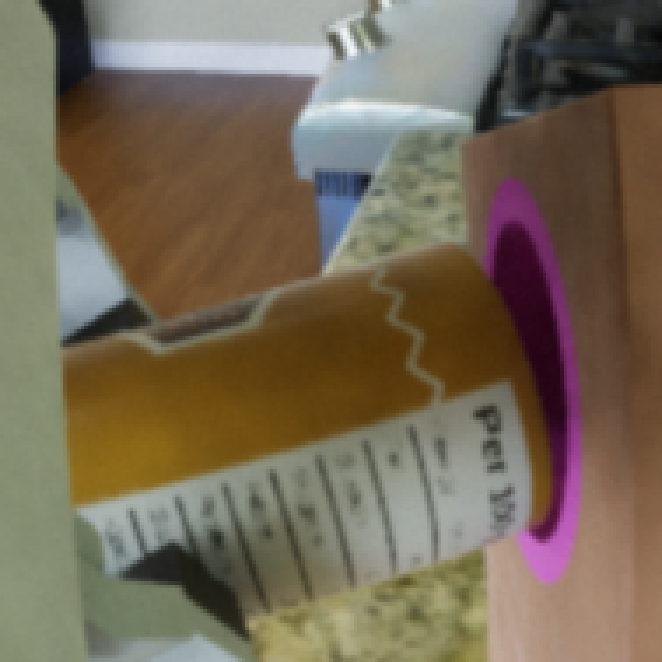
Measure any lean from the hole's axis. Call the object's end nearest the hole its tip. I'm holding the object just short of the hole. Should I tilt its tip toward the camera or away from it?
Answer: Toward the camera.
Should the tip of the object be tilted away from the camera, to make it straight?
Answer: No
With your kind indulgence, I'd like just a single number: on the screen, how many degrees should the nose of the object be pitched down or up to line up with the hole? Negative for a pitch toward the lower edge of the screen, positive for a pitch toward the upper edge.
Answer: -12°
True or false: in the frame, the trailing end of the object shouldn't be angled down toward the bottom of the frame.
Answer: True
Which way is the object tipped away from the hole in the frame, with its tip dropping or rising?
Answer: rising
